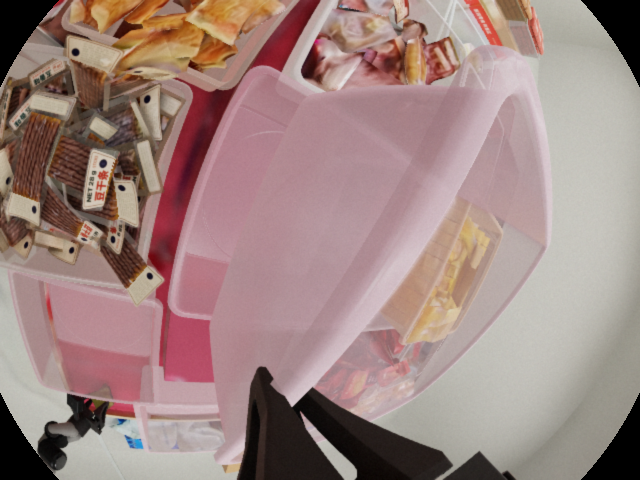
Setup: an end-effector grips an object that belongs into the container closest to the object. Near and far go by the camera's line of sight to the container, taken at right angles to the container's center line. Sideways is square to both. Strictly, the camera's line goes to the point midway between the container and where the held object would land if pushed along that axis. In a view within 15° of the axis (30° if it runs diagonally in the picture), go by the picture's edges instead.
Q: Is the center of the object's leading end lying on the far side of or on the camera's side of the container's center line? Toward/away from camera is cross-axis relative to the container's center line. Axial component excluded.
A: far side
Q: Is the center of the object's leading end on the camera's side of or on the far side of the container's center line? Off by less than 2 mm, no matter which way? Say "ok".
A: far side
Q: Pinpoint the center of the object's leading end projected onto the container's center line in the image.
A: (340, 249)
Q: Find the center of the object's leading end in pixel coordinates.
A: (350, 257)
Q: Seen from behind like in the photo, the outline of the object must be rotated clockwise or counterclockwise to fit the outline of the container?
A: clockwise
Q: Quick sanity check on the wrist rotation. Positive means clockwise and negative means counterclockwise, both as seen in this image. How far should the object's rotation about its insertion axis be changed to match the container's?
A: 3°
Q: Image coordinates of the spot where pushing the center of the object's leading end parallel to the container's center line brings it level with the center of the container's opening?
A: (322, 238)
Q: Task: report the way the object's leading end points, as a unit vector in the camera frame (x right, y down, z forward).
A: [-0.41, -0.54, 0.73]
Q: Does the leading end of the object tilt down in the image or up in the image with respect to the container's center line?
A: up
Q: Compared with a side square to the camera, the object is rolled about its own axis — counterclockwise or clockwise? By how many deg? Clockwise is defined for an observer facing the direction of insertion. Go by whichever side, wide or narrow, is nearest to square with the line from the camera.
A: counterclockwise, 27 degrees
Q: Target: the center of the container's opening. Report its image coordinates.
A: (312, 230)
